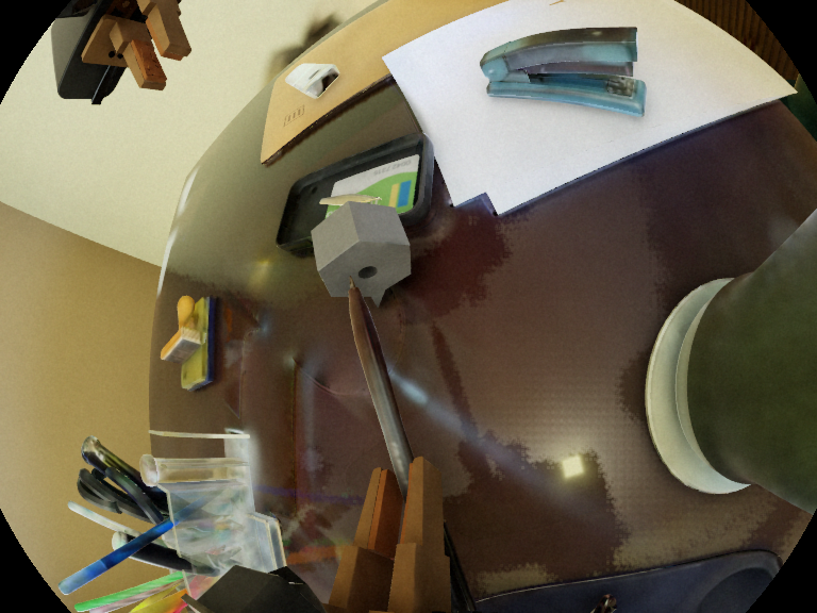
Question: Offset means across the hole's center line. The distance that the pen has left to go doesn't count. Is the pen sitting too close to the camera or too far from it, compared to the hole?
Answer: Too close
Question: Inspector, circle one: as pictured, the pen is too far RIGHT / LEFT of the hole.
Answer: Left
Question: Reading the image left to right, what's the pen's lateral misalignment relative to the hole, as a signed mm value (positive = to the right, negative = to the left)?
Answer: -9.0 mm
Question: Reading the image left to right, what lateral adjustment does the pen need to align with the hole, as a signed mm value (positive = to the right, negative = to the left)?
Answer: +9.0 mm
